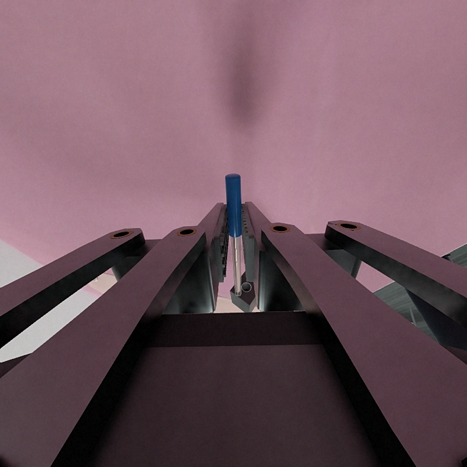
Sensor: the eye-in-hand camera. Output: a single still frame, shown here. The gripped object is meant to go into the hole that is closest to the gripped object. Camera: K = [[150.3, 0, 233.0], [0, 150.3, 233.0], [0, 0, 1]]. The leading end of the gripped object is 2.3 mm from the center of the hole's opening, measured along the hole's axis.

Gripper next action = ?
Tilt the gripped object's tail end 7 degrees nearer to the camera, pivoting on its leading end. Move the gripped object 9 mm to the right and 8 mm further from the camera. Then guide it straight in.
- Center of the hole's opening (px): (246, 287)
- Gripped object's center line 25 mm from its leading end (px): (237, 280)
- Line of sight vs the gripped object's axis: 29 degrees
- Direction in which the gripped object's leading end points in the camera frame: [0.04, 0.77, 0.63]
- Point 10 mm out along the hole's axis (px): (246, 283)
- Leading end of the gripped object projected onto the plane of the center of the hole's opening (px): (238, 294)
